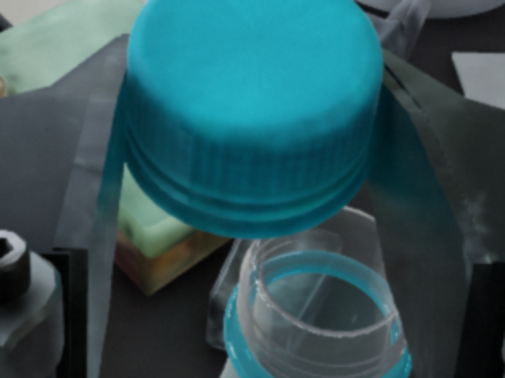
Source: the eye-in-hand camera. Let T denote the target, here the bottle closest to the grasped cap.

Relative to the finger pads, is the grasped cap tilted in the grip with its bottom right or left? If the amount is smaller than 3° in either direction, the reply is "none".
none

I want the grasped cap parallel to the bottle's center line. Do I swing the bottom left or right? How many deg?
Right, 1°

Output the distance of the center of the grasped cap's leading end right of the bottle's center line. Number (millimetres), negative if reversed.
-14

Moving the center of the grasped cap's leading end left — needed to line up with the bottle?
No

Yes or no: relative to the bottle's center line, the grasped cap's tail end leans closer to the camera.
Yes

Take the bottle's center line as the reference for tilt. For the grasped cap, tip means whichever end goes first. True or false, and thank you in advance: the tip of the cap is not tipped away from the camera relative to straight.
False

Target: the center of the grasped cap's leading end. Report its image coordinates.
(246, 133)

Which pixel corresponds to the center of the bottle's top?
(332, 268)

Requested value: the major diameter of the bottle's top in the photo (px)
170 px

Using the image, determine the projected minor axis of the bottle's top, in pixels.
135 px

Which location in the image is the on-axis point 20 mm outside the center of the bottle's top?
(353, 174)

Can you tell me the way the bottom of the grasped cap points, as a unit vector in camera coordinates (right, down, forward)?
[-0.06, 0.71, 0.70]

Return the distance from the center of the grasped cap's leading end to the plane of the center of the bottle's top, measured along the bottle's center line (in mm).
26 mm

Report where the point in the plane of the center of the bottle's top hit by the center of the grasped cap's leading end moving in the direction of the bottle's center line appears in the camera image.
(232, 257)
